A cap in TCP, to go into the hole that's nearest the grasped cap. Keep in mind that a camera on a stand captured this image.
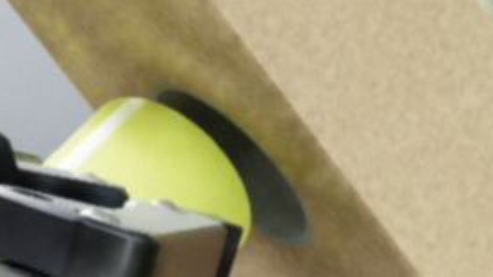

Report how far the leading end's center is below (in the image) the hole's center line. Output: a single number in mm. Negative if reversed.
-5.3

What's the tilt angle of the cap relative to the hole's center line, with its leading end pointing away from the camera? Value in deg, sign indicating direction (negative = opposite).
16

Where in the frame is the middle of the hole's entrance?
(230, 165)

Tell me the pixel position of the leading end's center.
(170, 176)

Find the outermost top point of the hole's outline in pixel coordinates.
(159, 93)

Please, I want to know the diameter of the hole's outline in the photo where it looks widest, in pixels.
201

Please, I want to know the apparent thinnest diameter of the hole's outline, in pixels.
64

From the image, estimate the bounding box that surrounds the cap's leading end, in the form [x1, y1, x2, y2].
[91, 96, 251, 255]

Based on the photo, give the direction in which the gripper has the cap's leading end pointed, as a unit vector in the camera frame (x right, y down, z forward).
[0.55, -0.59, 0.59]

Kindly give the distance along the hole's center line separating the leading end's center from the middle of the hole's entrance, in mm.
8.6

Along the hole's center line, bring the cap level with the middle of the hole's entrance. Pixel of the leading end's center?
(208, 140)
